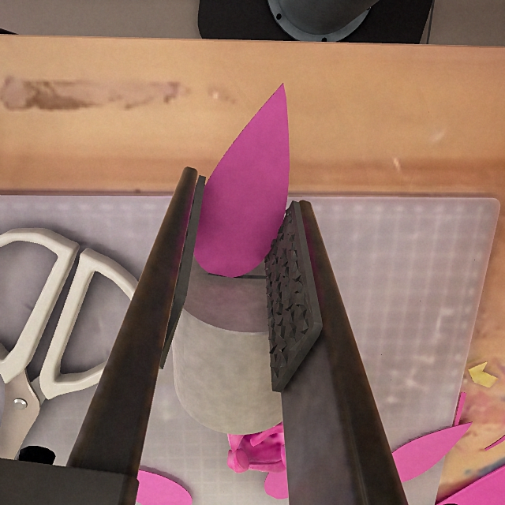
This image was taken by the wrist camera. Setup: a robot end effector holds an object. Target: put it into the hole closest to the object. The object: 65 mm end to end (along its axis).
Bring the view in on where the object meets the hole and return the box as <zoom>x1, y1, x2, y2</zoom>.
<zoom>80, 20, 390, 330</zoom>
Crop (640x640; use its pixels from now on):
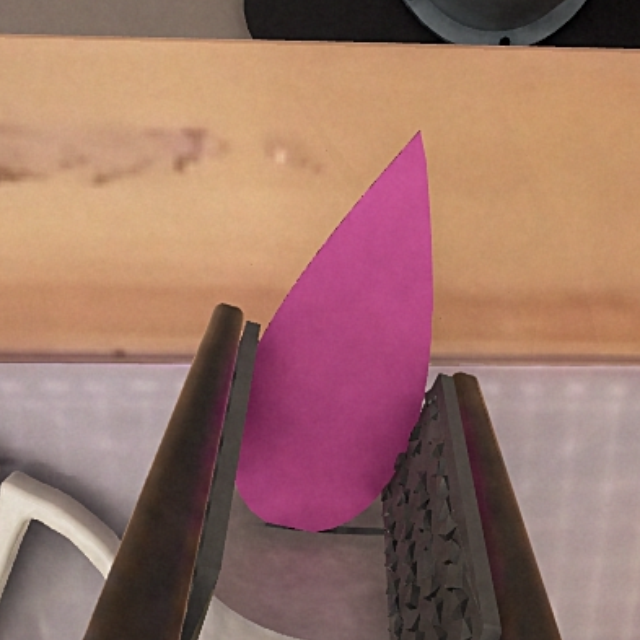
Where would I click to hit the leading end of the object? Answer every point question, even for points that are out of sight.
(289, 526)
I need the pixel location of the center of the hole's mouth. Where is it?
(345, 530)
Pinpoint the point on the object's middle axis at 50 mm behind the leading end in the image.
(382, 246)
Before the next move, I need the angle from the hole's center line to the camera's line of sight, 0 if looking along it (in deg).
51°
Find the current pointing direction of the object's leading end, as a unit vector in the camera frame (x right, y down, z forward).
[-0.28, 0.75, 0.60]
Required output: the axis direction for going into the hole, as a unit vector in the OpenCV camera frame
[-0.07, 0.81, 0.58]
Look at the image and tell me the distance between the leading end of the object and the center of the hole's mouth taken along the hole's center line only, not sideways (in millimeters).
2.6 mm
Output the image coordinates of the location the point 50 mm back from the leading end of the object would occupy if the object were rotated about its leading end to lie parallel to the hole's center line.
(300, 224)
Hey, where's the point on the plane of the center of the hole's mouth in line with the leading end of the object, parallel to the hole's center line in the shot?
(289, 538)
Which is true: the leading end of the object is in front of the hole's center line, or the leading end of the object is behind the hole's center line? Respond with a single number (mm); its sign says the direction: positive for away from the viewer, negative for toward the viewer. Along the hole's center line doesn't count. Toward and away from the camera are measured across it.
-3.1
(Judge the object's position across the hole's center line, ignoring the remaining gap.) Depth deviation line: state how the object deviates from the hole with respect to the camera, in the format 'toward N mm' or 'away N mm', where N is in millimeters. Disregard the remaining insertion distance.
toward 3.1 mm
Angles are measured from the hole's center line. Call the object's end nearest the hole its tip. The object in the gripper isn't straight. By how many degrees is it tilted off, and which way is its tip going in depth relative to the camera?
3°, tip away from the camera
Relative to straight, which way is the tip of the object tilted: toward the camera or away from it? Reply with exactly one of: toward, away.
away
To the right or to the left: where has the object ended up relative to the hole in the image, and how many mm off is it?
To the left, 9.2 mm
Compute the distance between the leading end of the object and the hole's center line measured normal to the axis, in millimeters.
9.7 mm
